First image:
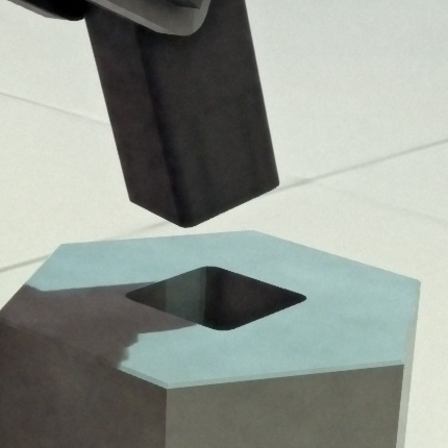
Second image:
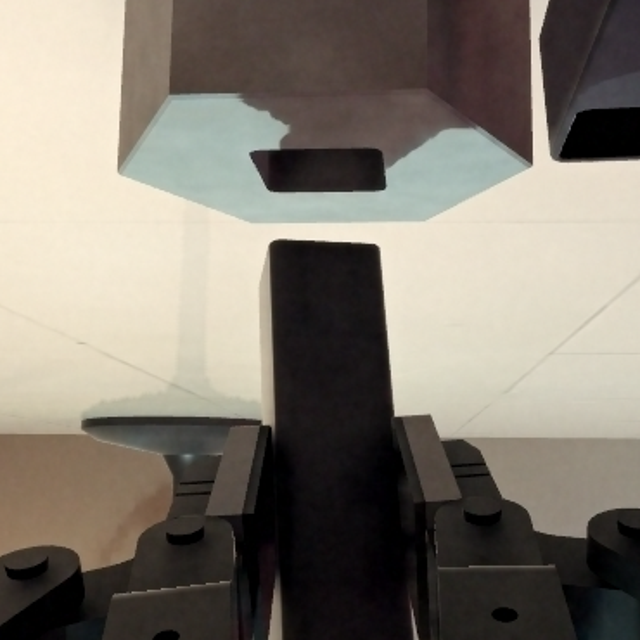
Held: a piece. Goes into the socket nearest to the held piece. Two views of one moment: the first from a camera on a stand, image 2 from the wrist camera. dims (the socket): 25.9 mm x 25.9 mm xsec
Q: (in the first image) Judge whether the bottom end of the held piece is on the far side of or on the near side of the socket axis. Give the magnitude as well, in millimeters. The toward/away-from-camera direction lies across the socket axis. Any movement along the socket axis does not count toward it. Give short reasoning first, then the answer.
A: The first image: leading end at (203, 192), socket at (216, 296)
The second image: leading end at (317, 267), socket at (321, 171)
Let g be the gap along the axis, d the offset away from the first image's camera, and s the offset to the right in the first image
s ≈ -3.0 mm
In the first image it looks 18.6 mm out along the axis: 0.94 g + 0.35 d = 18.6
In the second image it looks -0.5 mm across the axis (right is positive): 0.73 d - 0.68 s = -0.5
Solving: g = 21.1 mm, d = -3.5 mm
Answer: near side, 3.5 mm
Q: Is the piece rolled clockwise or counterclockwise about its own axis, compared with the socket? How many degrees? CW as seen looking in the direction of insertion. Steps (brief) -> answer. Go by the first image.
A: Across its leading end, its midline runs from (154, 215) to (251, 170)
Matched to the socket, that would run from (165, 218) to (240, 167)
So it's rolled about 16° clockwise
Answer: clockwise, 16°
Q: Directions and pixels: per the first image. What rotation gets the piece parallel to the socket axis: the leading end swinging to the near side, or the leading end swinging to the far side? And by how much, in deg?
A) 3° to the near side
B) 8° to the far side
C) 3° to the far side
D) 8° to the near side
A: D
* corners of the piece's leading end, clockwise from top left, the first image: (125, 200), (220, 157), (285, 184), (186, 231)
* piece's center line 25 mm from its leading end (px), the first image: (175, 61)
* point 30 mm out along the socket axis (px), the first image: (222, 140)
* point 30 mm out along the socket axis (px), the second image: (319, 316)
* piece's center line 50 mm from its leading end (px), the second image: (331, 520)
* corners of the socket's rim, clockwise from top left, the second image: (246, 150), (381, 147), (387, 191), (269, 193)
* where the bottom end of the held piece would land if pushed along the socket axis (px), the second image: (319, 164)
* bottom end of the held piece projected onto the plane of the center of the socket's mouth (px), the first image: (199, 302)
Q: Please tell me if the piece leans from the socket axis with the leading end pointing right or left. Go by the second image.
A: left
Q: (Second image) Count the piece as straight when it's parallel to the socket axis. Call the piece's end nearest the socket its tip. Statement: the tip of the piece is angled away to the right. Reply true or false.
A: false
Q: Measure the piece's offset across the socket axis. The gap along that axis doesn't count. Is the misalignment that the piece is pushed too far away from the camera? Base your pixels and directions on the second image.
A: No
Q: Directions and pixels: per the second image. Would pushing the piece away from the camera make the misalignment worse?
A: No
